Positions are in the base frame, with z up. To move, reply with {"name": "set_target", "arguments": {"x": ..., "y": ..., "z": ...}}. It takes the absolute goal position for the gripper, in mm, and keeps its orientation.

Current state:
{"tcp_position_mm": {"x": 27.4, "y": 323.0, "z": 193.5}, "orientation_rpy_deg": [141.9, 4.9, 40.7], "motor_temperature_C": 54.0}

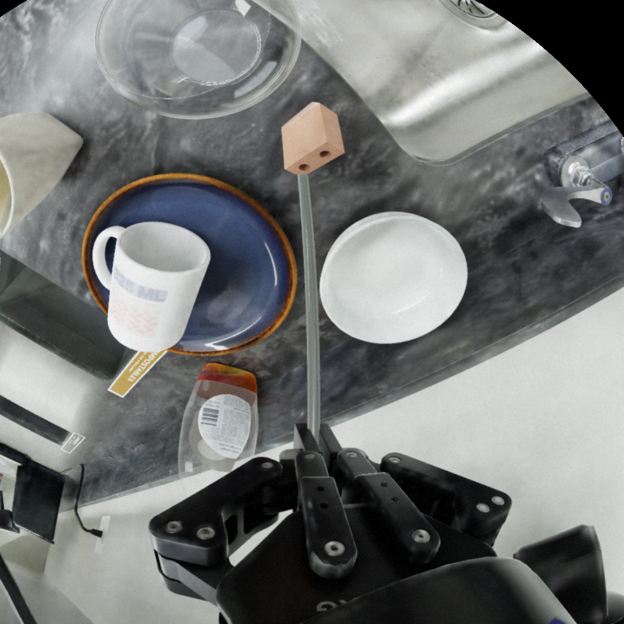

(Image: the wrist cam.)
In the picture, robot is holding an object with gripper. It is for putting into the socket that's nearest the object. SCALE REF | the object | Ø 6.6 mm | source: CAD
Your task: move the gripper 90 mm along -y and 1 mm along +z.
{"name": "set_target", "arguments": {"x": 27.4, "y": 233.0, "z": 194.5}}
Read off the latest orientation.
[141.9, 4.9, 40.7]
